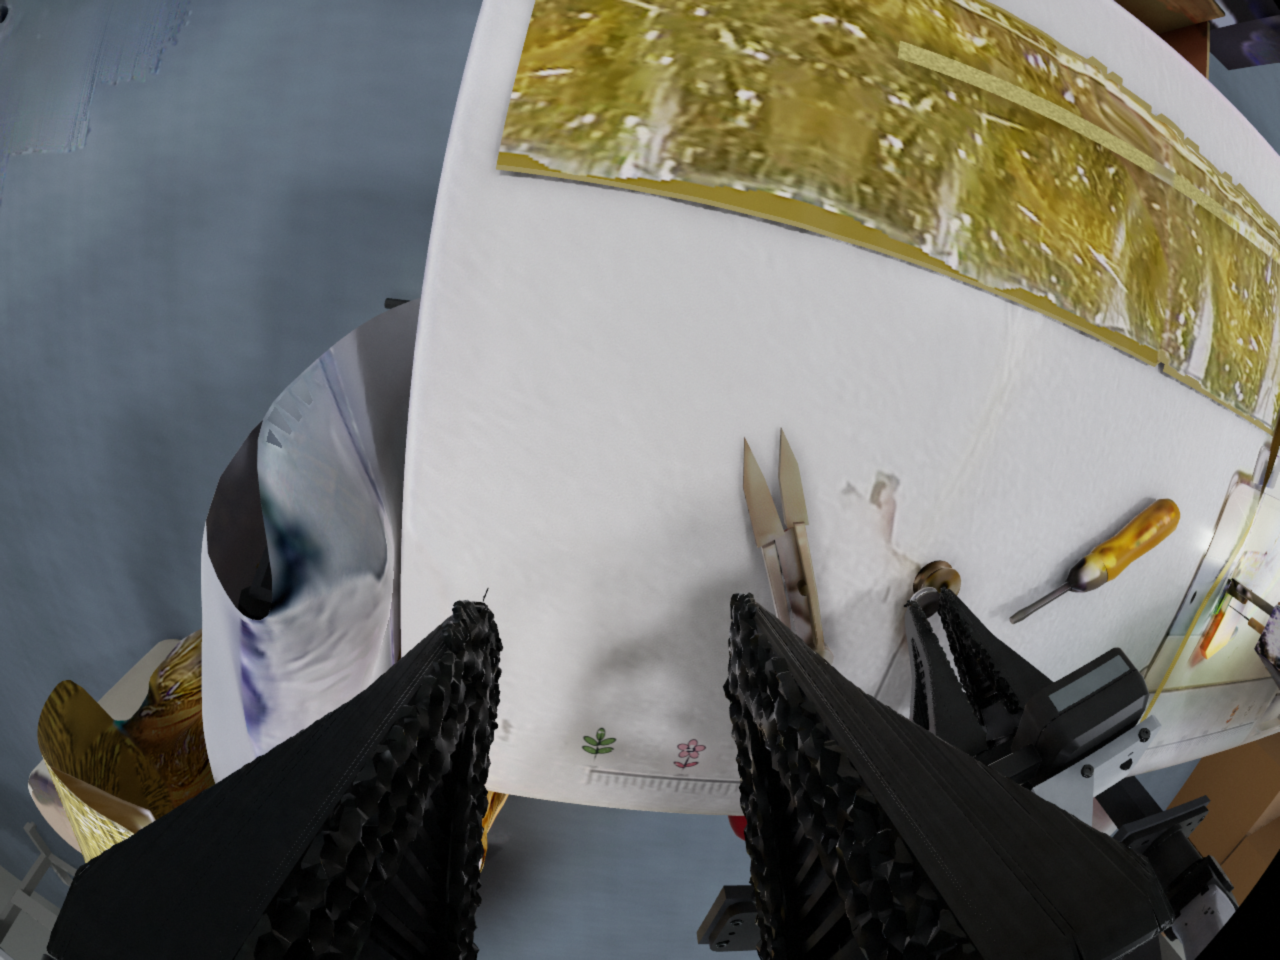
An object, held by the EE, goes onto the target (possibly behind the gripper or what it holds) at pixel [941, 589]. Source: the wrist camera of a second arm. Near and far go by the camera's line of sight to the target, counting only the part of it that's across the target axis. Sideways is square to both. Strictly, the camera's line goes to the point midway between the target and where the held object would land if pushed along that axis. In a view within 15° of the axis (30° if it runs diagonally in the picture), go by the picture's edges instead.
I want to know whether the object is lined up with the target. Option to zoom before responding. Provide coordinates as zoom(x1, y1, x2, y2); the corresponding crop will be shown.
zoom(870, 520, 1020, 670)
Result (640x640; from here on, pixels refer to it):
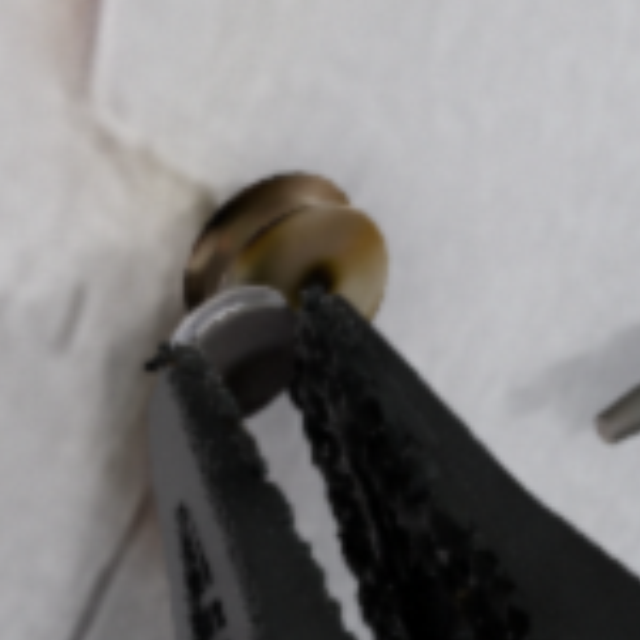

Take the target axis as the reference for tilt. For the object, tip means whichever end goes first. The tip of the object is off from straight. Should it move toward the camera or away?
away

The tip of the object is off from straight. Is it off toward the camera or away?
toward
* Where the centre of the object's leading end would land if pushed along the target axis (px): [214, 332]
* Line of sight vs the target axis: 44°

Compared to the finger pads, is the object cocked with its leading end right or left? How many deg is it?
Unclear from this view: somewhere between 19° left and 10° right. A closer look or another angle would help.
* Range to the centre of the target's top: 30.0 cm

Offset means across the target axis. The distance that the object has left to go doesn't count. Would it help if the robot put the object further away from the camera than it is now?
Yes

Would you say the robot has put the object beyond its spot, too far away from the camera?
No
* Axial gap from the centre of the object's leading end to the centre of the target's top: 3 mm
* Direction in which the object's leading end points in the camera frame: [-0.08, -0.44, 0.89]
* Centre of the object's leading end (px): [225, 346]
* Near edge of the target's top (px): [254, 240]
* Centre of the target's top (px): [303, 297]
